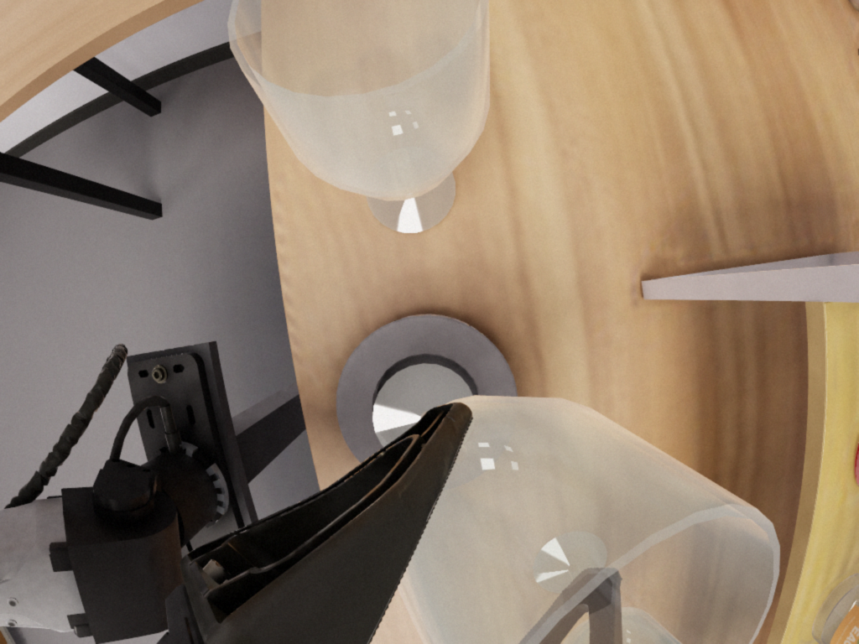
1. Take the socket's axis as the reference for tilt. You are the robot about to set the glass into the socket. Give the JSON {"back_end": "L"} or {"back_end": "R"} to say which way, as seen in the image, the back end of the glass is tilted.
{"back_end": "R"}
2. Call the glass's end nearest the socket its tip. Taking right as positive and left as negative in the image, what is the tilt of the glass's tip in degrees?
-13°
